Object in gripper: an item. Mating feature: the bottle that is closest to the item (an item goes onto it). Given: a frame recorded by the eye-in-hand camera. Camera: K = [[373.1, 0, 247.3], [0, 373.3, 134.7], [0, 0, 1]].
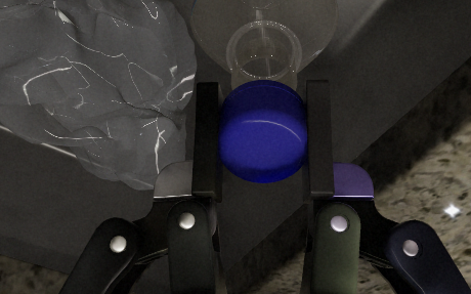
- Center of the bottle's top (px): (264, 83)
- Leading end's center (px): (263, 117)
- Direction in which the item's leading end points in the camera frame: [0.03, -0.60, 0.80]
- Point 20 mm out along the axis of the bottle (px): (264, 115)
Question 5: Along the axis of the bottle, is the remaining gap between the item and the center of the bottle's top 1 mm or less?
No
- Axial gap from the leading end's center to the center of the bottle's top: 18.3 mm
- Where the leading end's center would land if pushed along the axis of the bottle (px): (263, 88)
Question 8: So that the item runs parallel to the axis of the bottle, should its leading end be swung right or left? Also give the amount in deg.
0.2° left
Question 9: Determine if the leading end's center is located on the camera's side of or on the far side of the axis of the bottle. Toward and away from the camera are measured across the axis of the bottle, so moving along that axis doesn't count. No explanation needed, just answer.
Far side
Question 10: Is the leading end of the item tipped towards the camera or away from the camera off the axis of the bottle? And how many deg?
3.8° away
